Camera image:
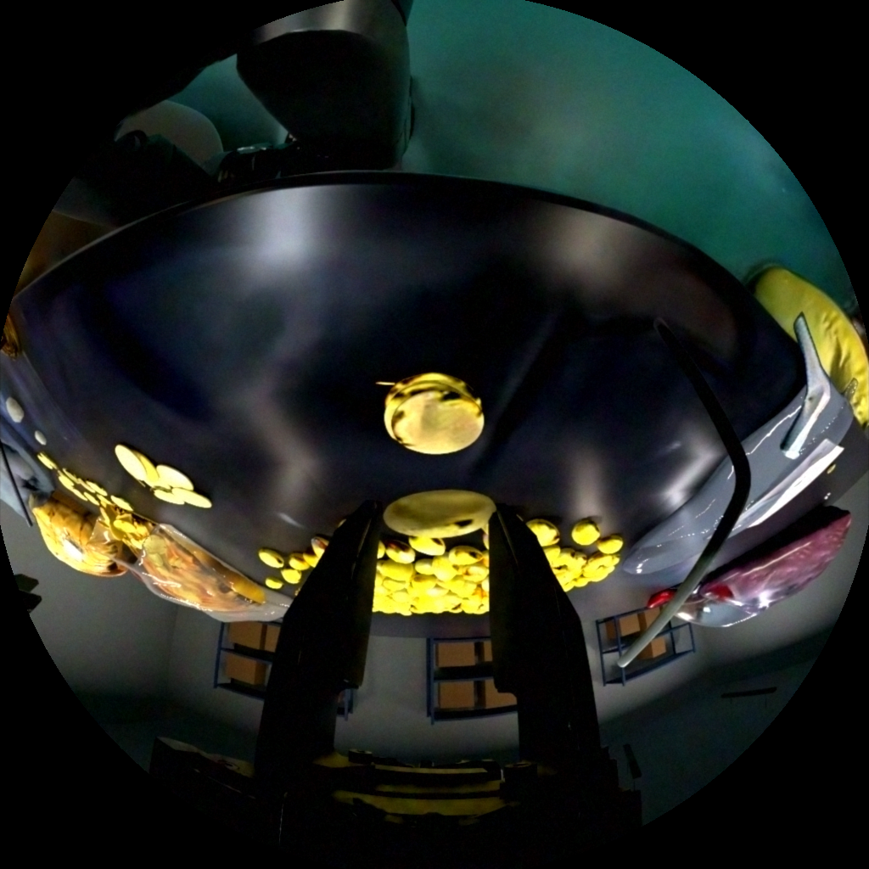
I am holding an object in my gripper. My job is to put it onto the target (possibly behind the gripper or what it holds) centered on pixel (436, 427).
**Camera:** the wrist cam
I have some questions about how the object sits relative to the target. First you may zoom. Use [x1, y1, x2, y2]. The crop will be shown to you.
[290, 340, 550, 600]
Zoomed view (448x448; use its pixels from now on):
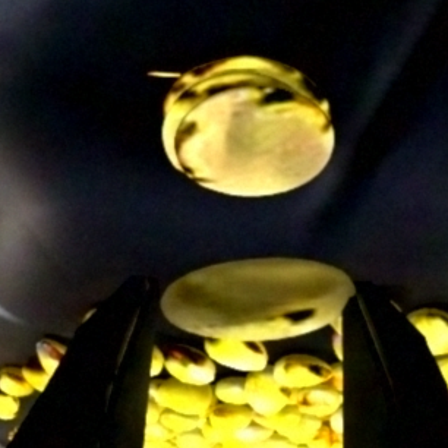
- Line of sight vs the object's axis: 67°
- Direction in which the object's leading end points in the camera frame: [-0.06, -0.80, 0.60]
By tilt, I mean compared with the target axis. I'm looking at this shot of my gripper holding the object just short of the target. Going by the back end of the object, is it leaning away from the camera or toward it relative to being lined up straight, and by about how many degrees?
Away from the camera, 4°
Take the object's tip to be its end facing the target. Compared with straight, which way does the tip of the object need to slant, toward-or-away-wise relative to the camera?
Away from the camera
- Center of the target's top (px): (252, 150)
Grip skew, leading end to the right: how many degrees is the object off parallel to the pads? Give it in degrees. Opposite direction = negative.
-6
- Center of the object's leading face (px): (257, 295)
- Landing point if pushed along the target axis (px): (254, 149)
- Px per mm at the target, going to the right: 4.8
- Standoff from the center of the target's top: 33.4 mm
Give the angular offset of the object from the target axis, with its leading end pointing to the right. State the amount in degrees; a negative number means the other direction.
-3
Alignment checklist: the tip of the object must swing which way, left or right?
right
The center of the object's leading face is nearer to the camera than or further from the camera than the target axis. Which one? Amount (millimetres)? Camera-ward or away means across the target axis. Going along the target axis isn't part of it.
Nearer, 0.4 mm
